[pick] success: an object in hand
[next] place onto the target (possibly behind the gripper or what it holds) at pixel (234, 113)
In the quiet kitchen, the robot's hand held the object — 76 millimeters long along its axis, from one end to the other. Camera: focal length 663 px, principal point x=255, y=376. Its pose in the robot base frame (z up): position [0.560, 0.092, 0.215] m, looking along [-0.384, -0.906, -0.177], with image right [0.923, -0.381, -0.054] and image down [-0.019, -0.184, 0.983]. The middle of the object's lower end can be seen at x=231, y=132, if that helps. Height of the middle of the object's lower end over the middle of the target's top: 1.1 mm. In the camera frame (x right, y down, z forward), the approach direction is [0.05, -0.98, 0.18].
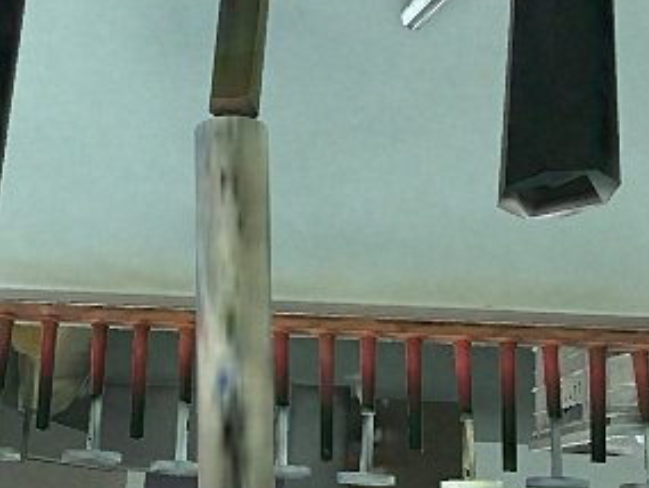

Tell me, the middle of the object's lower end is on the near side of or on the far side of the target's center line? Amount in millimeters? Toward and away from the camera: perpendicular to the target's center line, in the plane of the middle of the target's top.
4 mm to the far side
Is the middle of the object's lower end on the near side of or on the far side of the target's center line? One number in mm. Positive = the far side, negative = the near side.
4
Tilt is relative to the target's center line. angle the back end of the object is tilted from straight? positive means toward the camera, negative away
-6°
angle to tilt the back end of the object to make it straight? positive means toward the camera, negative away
+6°
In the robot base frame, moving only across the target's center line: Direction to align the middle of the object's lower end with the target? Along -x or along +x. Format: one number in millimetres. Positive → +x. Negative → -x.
2
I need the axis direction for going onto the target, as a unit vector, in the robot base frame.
[0.00, 0.00, -1.00]
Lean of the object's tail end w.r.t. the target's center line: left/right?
right
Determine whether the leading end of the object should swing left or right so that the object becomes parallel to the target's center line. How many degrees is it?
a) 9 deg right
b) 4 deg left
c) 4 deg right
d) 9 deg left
c
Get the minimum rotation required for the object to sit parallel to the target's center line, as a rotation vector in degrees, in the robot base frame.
[-8, -1, 0]
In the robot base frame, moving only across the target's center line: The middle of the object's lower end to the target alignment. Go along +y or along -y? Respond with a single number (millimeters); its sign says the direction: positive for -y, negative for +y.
-3
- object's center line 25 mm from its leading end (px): x=233, y=280
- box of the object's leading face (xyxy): [194, 115, 268, 147]
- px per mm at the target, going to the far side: 3.5
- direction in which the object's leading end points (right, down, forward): [-0.02, -1.00, 0.06]
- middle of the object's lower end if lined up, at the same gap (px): x=233, y=119
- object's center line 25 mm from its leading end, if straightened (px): x=222, y=275
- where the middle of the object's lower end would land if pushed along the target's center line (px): x=232, y=126
